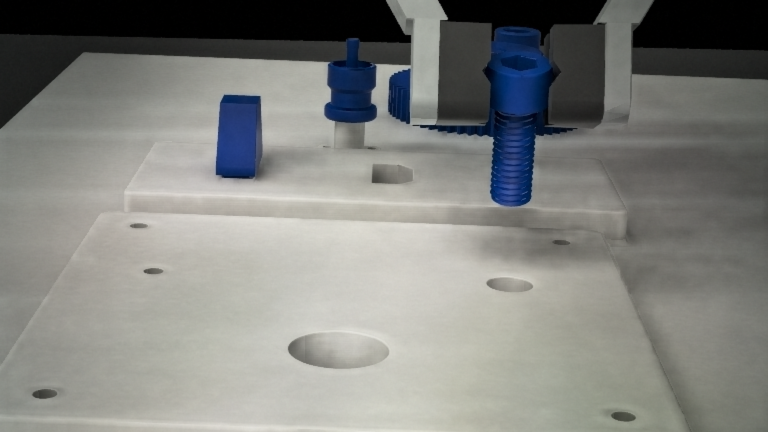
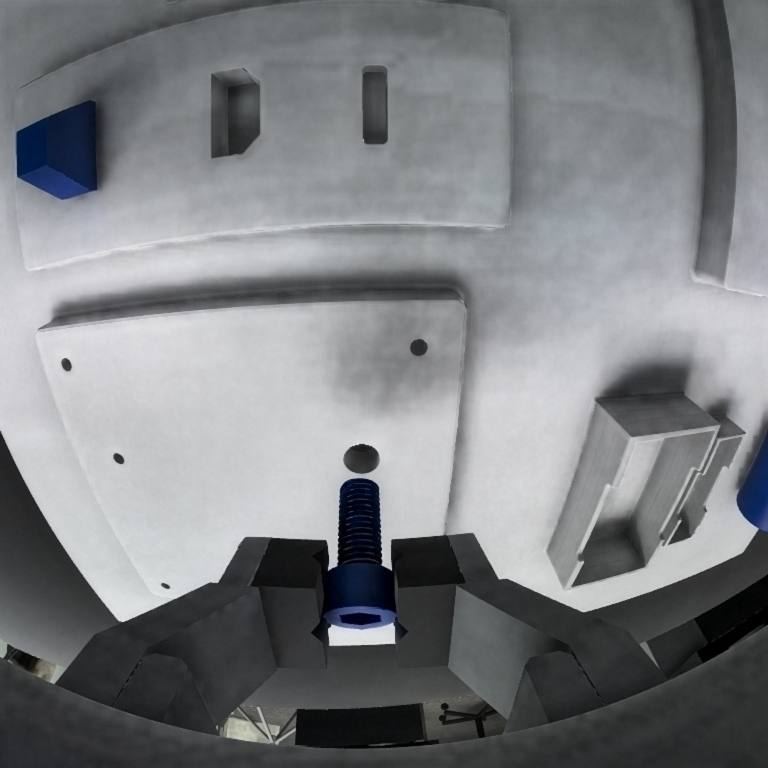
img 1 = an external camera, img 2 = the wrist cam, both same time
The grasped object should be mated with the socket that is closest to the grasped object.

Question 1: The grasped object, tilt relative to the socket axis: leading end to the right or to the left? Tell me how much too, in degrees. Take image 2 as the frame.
1° right
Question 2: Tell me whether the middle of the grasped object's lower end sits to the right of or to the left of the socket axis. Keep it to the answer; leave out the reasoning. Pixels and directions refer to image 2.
left
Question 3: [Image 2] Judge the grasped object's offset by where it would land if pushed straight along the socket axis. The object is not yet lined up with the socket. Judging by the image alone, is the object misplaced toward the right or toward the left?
Toward the left
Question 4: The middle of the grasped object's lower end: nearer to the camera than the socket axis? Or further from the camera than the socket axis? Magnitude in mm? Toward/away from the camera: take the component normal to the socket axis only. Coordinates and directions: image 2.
4.8 mm nearer
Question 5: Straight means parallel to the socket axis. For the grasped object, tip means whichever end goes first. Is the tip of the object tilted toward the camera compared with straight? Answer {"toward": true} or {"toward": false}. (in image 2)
{"toward": true}
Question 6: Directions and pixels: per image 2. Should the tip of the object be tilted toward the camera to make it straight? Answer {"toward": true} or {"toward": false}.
{"toward": false}
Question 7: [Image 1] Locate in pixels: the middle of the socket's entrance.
(509, 284)
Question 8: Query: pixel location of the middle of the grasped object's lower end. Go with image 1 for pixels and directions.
(510, 197)
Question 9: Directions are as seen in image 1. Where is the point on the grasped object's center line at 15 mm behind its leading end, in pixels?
(515, 127)
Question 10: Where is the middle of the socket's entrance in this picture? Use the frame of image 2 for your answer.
(361, 459)
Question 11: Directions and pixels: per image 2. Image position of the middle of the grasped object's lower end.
(359, 488)
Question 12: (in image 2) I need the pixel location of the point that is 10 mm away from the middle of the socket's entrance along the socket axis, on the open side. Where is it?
(362, 485)
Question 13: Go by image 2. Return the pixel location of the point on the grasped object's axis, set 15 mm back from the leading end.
(359, 552)
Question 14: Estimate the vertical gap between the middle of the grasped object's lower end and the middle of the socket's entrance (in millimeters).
16.3
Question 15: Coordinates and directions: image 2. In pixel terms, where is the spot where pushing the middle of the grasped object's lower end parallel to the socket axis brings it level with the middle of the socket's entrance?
(358, 443)
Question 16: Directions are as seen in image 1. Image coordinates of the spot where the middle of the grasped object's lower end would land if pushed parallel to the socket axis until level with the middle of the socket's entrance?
(505, 275)
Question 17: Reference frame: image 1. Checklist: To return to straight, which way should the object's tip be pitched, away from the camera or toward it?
The tip should be pitched 11° toward the camera.
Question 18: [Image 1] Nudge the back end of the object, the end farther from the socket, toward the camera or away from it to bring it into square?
Away from it
